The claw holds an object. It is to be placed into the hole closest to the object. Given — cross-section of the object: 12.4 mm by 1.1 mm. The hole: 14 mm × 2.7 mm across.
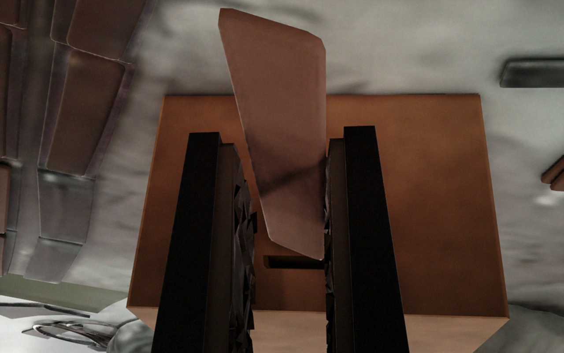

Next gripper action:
Roll the object 22° counterclockwise, as seen from its back end. Then guide it straight in.

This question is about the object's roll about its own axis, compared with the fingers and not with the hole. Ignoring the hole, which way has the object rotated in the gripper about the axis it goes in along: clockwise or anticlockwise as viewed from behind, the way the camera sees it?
clockwise

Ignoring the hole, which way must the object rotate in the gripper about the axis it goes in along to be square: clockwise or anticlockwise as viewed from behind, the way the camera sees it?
anticlockwise

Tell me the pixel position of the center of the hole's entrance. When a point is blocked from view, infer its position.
x=299, y=262

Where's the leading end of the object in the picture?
x=296, y=250

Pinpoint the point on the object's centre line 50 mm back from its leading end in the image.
x=278, y=110

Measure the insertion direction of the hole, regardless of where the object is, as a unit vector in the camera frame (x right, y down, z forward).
[0.08, 0.46, 0.88]

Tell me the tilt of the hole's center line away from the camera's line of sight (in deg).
19°

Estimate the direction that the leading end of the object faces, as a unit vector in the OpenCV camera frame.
[0.07, 0.46, 0.88]

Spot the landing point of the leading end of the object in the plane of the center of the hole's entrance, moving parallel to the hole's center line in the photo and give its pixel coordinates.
x=299, y=264

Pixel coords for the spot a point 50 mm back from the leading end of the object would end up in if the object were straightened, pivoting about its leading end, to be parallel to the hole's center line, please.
x=274, y=109
